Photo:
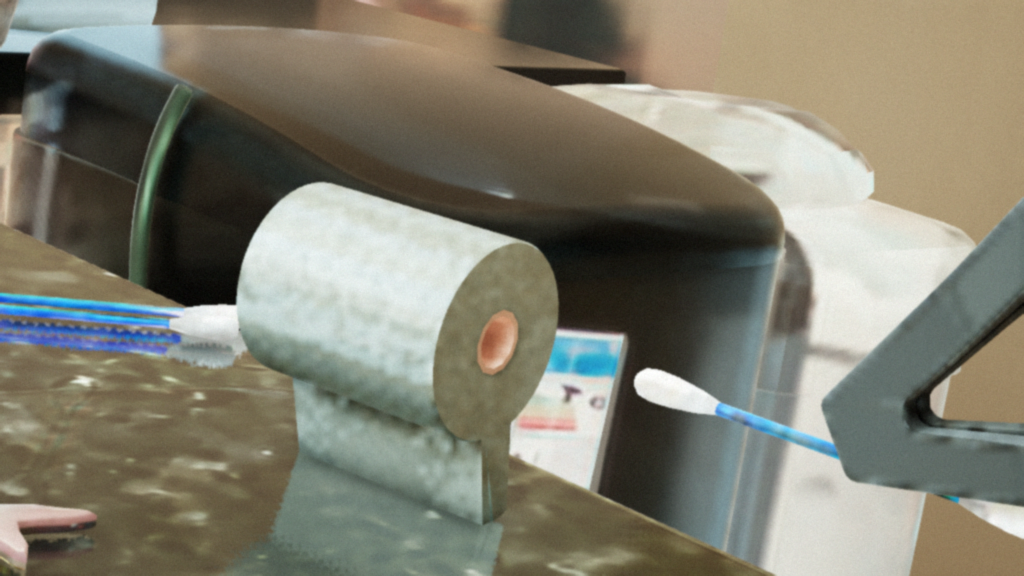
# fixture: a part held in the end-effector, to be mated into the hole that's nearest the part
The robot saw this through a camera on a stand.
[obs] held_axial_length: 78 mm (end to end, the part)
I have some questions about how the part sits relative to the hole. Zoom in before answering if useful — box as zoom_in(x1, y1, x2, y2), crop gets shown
zoom_in(390, 120, 830, 560)
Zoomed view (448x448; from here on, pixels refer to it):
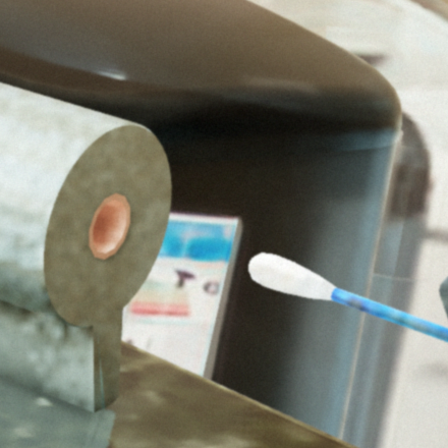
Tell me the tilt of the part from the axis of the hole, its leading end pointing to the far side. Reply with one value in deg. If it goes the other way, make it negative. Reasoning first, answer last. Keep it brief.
Leading end at (250, 263)
30 mm back along its center line: (405, 319)
If it were straight, that would be at (402, 314)
The difference has a component of 5.4 px to the far side
At about 2.59 px/mm, that's 5.4 / 2.59 = 2.1 mm
Its tail end leans asin(2.1 / 30) = 4° that way, so its leading end points to the near side
Final answer: -4
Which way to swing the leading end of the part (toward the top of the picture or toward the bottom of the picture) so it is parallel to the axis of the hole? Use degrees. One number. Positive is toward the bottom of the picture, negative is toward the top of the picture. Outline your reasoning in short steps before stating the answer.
Leading end at (250, 263)
30 mm back along its center line: (405, 319)
If it were straight, that would be at (402, 314)
The difference has a component of 4.0 px toward the bottom of the picture
At about 6.07 px/mm, that's 4.0 / 6.07 = 0.7 mm
Its tail end leans asin(0.7 / 30) = 1° that way, so its leading end points toward the top of the picture
Final answer: 1
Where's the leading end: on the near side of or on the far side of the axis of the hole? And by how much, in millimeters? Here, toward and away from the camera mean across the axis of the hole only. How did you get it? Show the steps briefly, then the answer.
Leading end at (250, 263), hole at (109, 226)
Gap along the axis ≈ 29.7 mm
Pushed straight in, it lands at (114, 218)
Its miss has a component of 1.6 px to the far side
Scale that way ≈ 3.06 px/mm
Offset = 1.6 / 3.06 = 0.5 mm
Final answer: 0.5 mm to the far side
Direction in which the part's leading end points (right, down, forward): [-0.82, -0.29, 0.49]
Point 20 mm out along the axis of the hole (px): (200, 257)
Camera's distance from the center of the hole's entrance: 36.8 cm
